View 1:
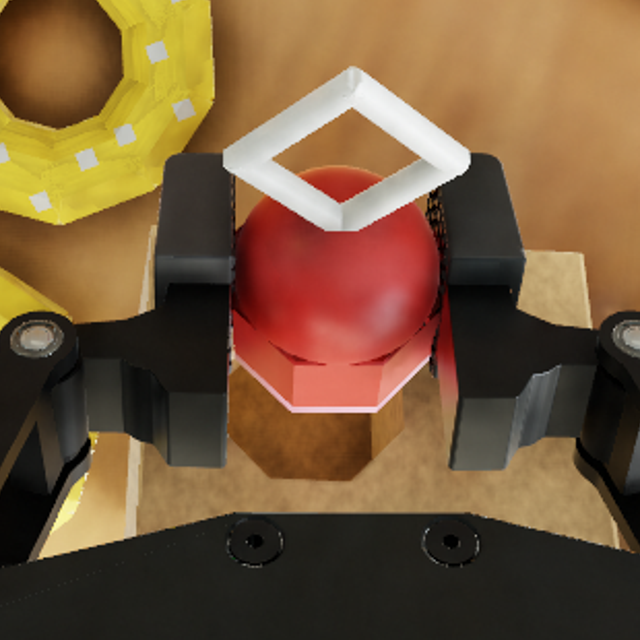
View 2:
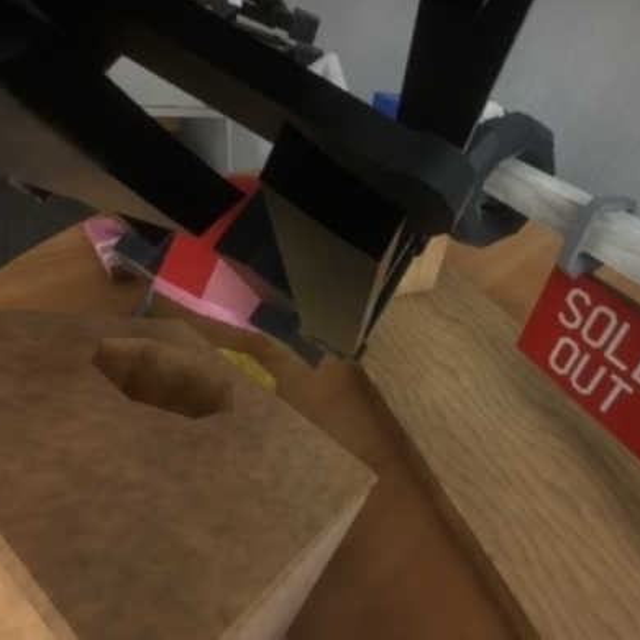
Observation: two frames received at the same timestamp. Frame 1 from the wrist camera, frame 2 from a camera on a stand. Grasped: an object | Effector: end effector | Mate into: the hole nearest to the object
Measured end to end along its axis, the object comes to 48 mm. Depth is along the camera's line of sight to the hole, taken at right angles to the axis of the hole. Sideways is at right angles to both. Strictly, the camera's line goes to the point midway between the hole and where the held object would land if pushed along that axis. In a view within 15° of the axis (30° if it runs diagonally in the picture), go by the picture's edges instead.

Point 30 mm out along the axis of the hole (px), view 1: [353, 279]
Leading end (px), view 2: [219, 307]
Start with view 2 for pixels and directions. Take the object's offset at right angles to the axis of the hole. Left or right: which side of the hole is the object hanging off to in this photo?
right
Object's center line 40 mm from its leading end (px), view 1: [348, 129]
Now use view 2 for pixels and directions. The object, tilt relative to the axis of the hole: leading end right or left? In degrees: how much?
Right, 5°
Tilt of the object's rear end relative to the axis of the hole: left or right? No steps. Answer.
Left
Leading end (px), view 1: [331, 322]
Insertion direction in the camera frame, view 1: [-0.13, 0.53, 0.84]
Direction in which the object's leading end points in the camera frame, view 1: [0.00, 0.56, 0.83]
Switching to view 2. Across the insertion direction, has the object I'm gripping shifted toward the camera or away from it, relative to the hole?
It has shifted away from the camera.
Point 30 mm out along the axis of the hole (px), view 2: [256, 220]
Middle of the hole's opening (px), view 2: [169, 374]
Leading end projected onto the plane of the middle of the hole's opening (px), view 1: [312, 368]
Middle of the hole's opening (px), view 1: [308, 386]
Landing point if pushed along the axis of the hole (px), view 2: [181, 374]
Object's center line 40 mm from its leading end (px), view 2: [314, 99]
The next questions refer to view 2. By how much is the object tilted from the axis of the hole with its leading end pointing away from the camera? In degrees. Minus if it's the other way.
-6
